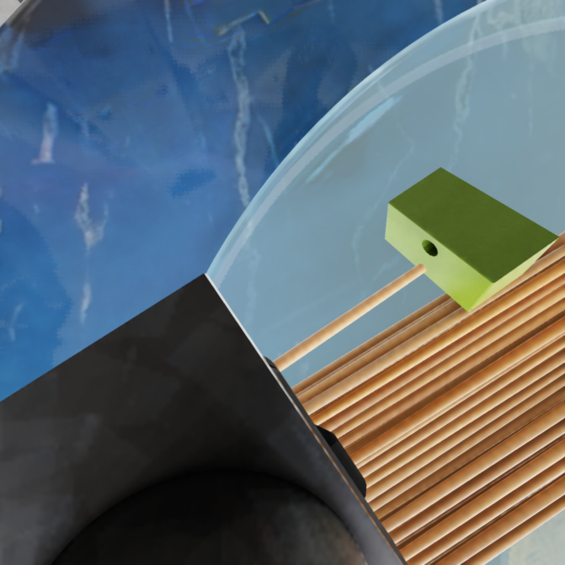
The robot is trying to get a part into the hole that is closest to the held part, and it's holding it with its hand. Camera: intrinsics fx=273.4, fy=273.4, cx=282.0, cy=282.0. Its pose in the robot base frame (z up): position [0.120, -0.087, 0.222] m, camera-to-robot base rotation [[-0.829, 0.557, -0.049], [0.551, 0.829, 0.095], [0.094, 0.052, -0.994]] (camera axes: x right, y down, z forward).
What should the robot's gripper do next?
Move the part 6 mm toward the top of the picture and 7 mm to the far side. Then guide it straight in.

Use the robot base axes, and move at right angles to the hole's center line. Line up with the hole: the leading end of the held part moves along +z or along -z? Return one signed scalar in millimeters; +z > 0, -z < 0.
-9

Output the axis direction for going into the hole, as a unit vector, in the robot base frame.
[-1.00, 0.00, 0.00]

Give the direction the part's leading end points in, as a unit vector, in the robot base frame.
[-1.00, 0.01, 0.00]

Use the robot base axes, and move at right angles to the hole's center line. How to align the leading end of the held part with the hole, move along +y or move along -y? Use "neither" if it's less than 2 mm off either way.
-y

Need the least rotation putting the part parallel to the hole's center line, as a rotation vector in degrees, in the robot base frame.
[0, 0, 0]
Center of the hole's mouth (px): [429, 248]
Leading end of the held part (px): [423, 266]
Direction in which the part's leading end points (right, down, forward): [0.83, -0.55, 0.05]
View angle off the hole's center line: 60°
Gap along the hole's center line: 14 mm
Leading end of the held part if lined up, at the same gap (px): [410, 261]
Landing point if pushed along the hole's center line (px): [443, 252]
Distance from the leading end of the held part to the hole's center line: 10 mm
